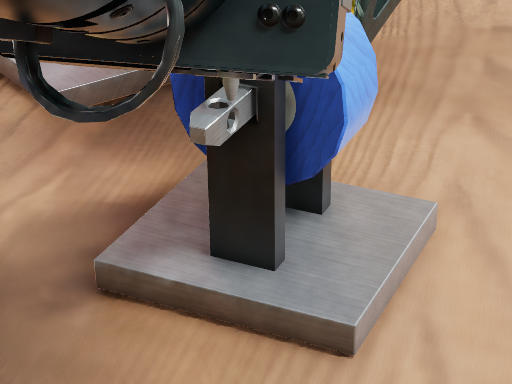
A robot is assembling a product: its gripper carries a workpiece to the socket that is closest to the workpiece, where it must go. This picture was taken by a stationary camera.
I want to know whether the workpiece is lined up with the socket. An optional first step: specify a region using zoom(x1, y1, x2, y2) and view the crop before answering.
zoom(190, 50, 290, 150)
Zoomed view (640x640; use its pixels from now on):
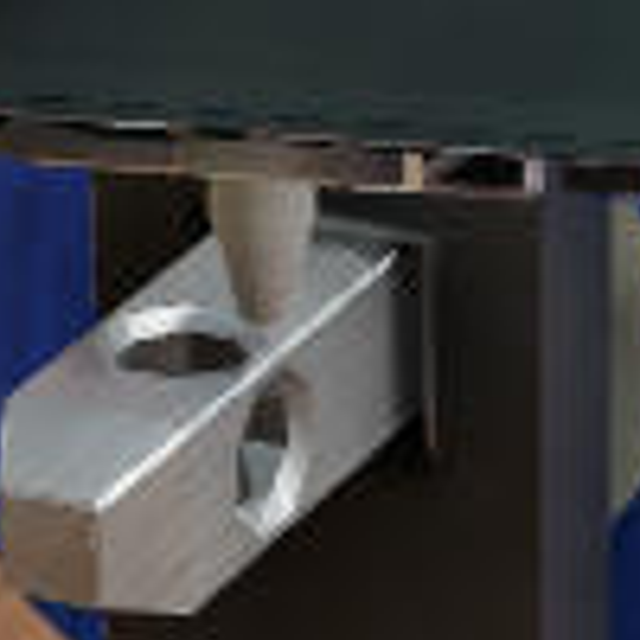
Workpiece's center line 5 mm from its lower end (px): (262, 230)
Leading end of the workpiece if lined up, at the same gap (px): (180, 282)
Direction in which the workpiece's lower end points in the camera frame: [-0.01, 0.92, 0.39]
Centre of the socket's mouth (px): (182, 341)
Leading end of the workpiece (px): (262, 320)

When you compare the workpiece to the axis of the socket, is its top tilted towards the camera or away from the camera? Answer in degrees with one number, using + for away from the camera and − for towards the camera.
5

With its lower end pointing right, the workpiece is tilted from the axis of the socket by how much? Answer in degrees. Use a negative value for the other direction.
-1

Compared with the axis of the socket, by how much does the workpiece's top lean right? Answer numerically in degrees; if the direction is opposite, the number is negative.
1
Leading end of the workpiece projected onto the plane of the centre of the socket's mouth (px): (264, 379)

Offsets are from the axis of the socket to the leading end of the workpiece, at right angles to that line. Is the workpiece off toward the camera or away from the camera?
toward the camera
